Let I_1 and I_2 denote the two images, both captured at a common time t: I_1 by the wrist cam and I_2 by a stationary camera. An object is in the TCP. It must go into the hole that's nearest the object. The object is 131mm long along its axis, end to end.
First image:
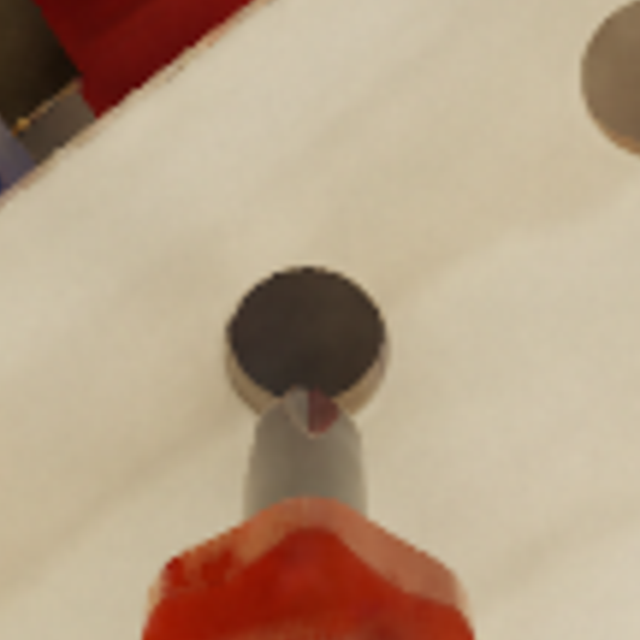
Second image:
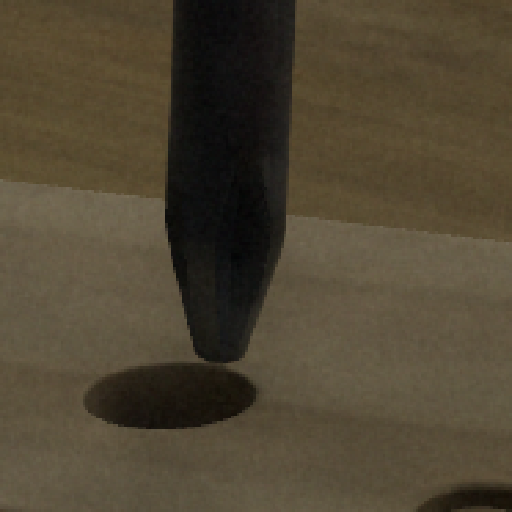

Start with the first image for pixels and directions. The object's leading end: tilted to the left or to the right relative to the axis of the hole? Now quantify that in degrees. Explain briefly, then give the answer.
Leading end at (304, 408)
30 mm back along its center line: (305, 538)
If it were straight, that would be at (306, 507)
The difference has a component of 1.6 px to the left
At about 12.55 px/mm, that's 1.6 / 12.55 = 0.1 mm
Its rear end leans asin(0.1 / 30) = 0° that way
Final answer: 0 degrees
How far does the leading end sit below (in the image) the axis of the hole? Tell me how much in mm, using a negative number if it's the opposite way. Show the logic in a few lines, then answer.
Leading end at (304, 408), hole at (306, 348)
Gap along the axis ≈ 2.4 mm
Pushed straight in, it lands at (304, 401)
Its miss has a component of 53.1 px toward the bottom of the picture
Scale that way ≈ 10.96 px/mm
Offset = 53.1 / 10.96 = 4.8 mm
Final answer: +4.8
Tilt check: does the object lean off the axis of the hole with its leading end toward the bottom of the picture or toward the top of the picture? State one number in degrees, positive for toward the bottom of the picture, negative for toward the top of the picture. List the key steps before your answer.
Leading end at (304, 408)
30 mm back along its center line: (305, 538)
If it were straight, that would be at (306, 507)
The difference has a component of 31.9 px toward the bottom of the picture
At about 12.41 px/mm, that's 31.9 / 12.41 = 2.6 mm
Its rear end leans asin(2.6 / 30) = 5° that way, so its leading end points toward the top of the picture
Final answer: -5
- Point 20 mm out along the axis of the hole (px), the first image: (308, 406)
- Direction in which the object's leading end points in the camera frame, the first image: [-0.01, -0.13, 0.99]
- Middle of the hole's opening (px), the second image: (169, 394)
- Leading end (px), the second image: (219, 357)
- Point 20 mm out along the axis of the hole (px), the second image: (159, 175)
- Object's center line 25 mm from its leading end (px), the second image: (231, 79)
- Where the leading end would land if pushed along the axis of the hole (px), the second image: (220, 383)
